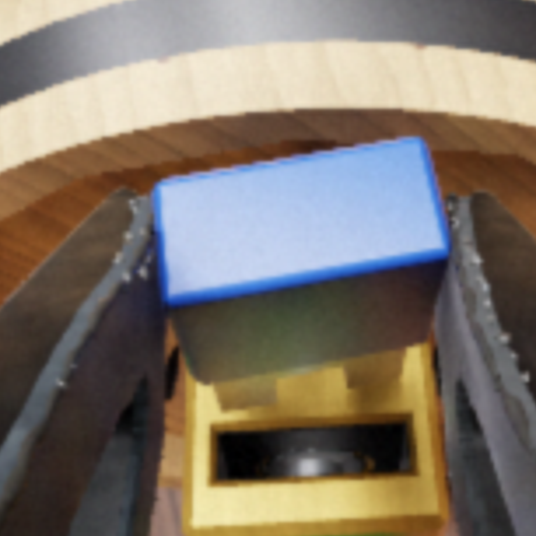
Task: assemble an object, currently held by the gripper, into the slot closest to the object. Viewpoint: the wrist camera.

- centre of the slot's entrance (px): [312, 448]
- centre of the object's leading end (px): [309, 383]
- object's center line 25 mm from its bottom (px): [306, 316]
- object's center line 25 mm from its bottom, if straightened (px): [303, 281]
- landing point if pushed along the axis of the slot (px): [310, 388]

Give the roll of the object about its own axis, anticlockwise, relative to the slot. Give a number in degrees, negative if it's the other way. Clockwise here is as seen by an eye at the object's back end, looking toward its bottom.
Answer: 7

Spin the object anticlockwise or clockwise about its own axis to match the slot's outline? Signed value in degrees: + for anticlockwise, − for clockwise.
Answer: -7

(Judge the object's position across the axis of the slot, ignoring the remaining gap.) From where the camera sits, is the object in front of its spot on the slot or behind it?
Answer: behind

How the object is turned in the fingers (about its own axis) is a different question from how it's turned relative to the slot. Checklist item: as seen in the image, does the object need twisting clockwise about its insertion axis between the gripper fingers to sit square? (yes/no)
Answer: Yes

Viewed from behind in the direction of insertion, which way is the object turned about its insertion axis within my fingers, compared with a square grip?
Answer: Anticlockwise

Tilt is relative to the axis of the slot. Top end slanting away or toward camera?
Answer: toward

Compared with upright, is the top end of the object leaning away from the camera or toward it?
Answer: toward
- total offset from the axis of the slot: 6.2 mm
